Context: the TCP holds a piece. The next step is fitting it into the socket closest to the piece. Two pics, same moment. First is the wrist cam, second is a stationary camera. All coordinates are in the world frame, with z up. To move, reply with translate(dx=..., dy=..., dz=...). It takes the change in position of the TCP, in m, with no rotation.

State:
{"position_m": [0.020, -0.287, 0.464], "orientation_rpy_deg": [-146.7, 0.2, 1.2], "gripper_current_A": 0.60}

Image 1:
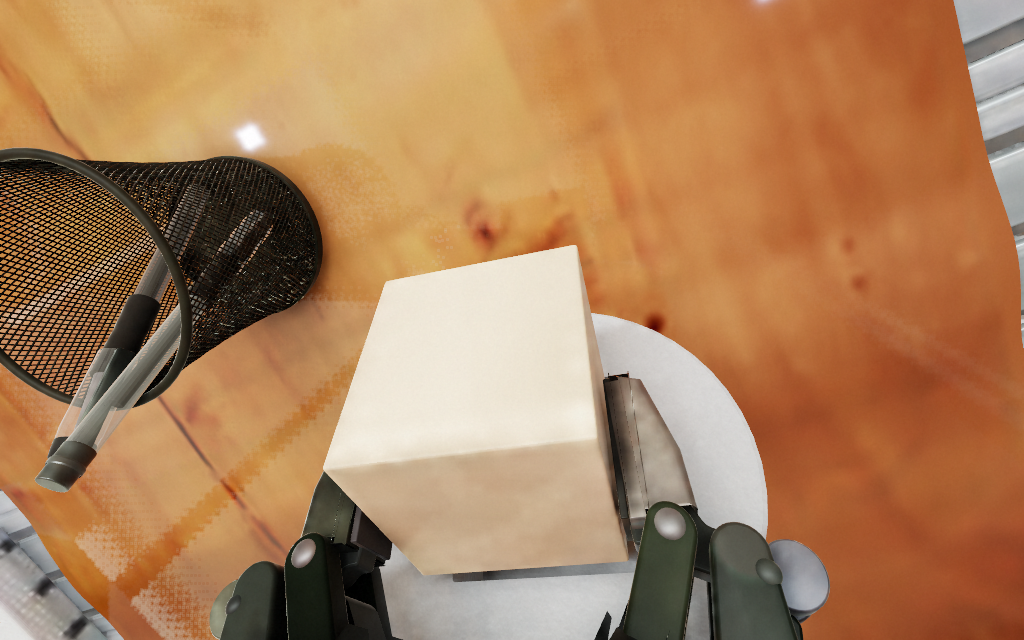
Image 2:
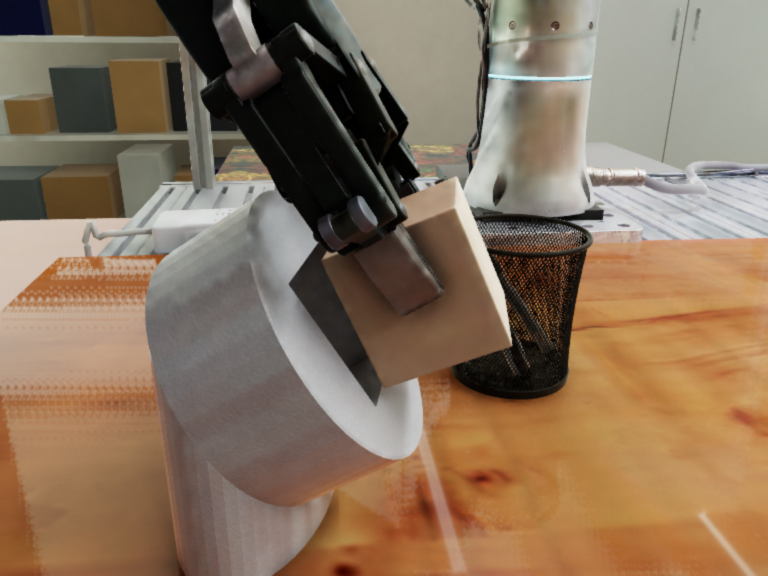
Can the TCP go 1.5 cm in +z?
translate(dx=0.000, dy=0.000, dz=0.015)
